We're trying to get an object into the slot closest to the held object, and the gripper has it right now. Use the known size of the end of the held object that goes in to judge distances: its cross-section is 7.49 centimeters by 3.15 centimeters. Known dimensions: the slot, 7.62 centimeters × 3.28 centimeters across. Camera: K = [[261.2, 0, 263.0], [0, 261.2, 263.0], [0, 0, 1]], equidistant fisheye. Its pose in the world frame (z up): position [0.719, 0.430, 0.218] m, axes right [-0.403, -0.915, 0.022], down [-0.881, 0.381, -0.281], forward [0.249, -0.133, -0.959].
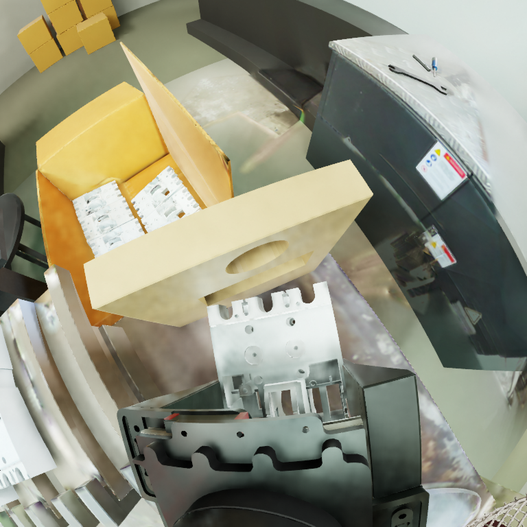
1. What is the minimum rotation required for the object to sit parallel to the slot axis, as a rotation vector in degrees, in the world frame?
[0, 0, 14]

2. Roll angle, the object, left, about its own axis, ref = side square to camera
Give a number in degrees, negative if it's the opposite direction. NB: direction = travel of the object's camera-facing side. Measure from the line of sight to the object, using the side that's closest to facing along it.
11

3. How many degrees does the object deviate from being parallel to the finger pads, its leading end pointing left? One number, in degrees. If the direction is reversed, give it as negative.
1

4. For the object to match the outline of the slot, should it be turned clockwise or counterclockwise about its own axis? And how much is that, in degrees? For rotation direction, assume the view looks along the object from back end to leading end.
15° clockwise

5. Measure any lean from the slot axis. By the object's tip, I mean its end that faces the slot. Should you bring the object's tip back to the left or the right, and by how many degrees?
The left, 14°

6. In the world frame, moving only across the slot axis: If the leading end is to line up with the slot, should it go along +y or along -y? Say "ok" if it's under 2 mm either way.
+y

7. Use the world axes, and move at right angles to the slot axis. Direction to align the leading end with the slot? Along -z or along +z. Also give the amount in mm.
Unclear from this view: probably between 1.0 mm -z and 12.0 mm +z. I'd look again from closer, or from another side.

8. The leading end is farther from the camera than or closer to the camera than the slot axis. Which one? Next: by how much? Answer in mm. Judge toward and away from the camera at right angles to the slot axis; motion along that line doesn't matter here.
Hard to tell from this view: probably between 1.0 mm closer and 13.0 mm farther. I'd look again from closer, or from another side.

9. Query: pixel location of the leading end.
(269, 297)

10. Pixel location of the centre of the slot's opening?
(257, 280)

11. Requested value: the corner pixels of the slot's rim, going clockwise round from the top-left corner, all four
(197, 299), (314, 250), (305, 264), (207, 306)

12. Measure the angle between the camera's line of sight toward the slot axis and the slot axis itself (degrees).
78

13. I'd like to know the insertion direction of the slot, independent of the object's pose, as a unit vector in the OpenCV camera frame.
[-0.40, -0.88, 0.25]

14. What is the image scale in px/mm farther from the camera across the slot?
0.3

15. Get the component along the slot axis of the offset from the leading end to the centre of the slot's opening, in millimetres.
13.1

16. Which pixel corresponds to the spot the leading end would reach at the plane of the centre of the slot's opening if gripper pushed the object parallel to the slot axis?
(261, 279)
